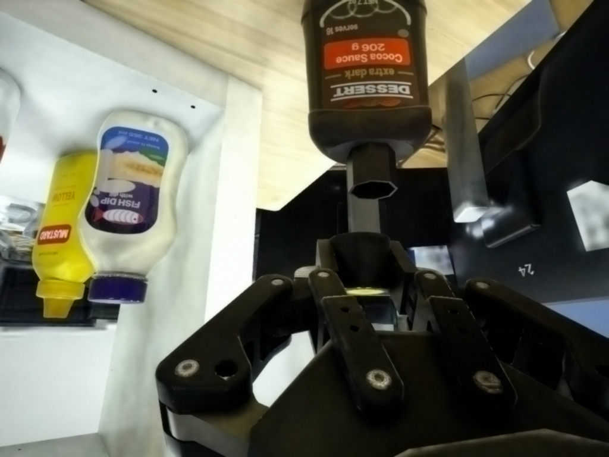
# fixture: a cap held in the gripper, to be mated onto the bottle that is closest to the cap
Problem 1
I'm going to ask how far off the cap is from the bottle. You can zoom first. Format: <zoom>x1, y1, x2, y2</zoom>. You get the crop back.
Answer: <zoom>250, 120, 450, 320</zoom>
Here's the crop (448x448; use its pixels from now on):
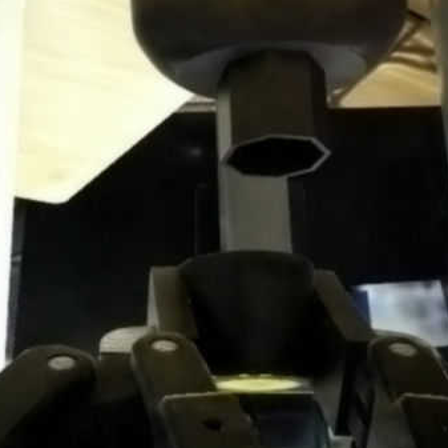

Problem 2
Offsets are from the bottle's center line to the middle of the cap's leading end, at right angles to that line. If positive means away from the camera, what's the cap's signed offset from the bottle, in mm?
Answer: +1 mm

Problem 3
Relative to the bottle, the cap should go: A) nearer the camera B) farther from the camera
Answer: A

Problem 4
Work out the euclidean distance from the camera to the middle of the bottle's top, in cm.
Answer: 17.9 cm

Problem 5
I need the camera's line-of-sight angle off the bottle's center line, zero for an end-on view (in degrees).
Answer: 65.9°

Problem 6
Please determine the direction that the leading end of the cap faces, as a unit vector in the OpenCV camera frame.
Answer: [0.01, -0.95, 0.31]

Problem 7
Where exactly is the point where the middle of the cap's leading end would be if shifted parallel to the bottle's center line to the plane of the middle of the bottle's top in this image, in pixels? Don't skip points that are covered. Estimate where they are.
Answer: [239, 163]

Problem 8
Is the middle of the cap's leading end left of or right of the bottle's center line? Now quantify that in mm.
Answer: Left, 9 mm

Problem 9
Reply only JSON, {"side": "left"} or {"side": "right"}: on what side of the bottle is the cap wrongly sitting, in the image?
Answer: {"side": "left"}

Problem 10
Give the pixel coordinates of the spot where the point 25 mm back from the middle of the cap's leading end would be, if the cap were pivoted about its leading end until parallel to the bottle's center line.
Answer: [248, 378]

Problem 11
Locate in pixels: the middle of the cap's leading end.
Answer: [243, 270]

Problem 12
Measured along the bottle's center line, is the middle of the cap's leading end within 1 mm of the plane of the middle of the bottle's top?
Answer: No

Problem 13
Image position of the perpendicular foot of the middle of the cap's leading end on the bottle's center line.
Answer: [281, 266]

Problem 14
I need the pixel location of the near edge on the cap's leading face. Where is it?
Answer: [241, 249]

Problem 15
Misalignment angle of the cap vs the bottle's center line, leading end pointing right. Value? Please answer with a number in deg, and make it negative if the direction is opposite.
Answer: -0.1

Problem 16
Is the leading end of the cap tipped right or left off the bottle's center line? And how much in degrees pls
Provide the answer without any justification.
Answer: Left, 0.1°

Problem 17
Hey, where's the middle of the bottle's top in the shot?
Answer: [274, 158]
